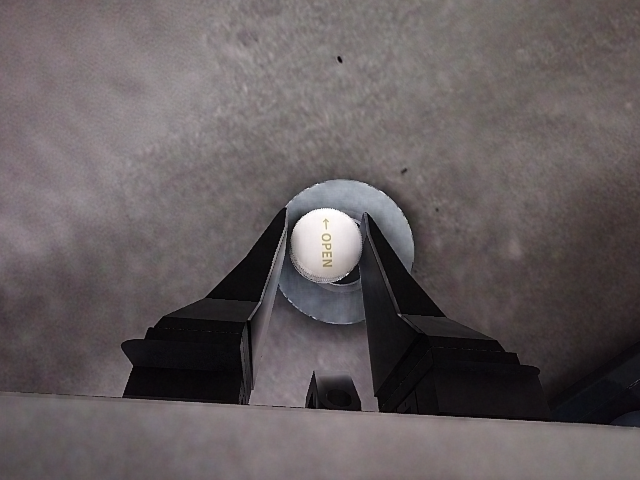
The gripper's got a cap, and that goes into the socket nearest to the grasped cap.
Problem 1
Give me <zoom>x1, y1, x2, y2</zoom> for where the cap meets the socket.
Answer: <zoom>240, 140, 450, 350</zoom>
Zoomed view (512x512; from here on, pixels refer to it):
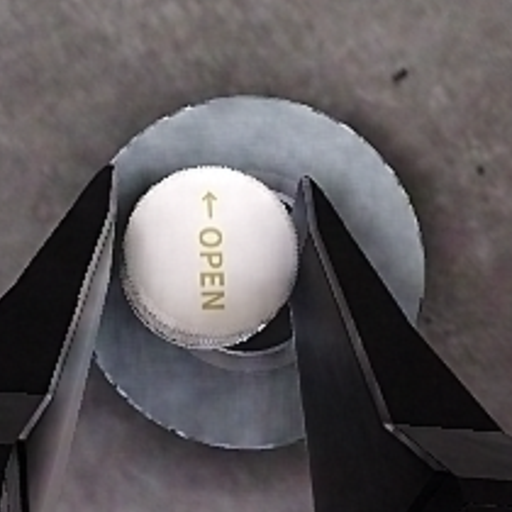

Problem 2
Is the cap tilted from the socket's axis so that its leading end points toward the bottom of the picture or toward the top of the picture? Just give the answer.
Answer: down
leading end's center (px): (203, 267)
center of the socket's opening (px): (249, 270)
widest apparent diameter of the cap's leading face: 164 px
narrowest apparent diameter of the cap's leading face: 159 px
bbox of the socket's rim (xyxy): [164, 186, 333, 355]
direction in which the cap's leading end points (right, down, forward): [-0.10, 0.22, 0.97]
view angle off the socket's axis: 4 degrees
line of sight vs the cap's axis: 13 degrees

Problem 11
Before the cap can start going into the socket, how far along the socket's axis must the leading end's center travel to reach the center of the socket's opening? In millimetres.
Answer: Unclear from nearly end-on: roughly 2 to 20 mm. A side view would help.
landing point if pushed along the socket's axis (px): (202, 268)
